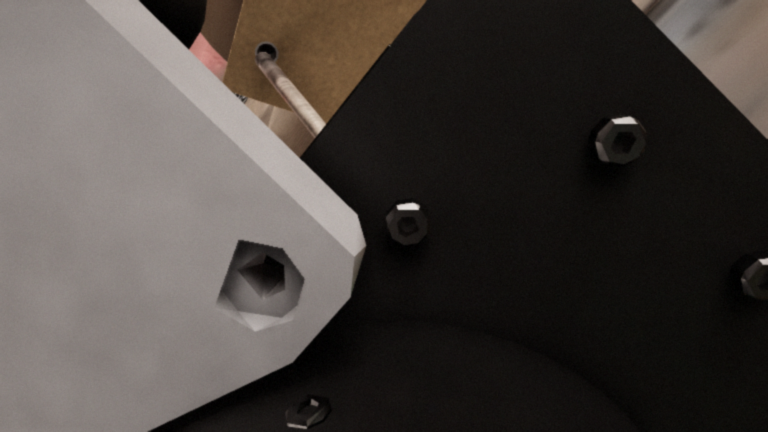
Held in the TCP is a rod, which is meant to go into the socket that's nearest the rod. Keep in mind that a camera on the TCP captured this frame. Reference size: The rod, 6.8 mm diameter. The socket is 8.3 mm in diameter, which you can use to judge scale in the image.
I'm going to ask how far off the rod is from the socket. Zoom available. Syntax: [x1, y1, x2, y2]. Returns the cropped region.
[220, 20, 320, 120]
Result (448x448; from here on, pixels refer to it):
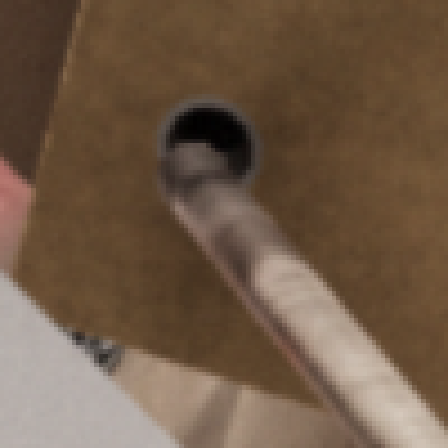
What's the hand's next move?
Tilt the rod's rear end 25° left and 6° to the near side, pivoting on its leading end. Move the rod 2 mm right and 2 mm to the near side. Then guide it straight in.
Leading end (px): (189, 175)
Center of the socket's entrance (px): (209, 148)
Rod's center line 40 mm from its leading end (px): (371, 399)
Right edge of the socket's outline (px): (253, 157)
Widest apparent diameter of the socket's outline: 90 px
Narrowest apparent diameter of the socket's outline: 81 px
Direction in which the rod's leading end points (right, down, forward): [-0.53, -0.66, 0.53]
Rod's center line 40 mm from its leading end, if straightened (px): (170, 344)
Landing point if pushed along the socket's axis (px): (190, 165)
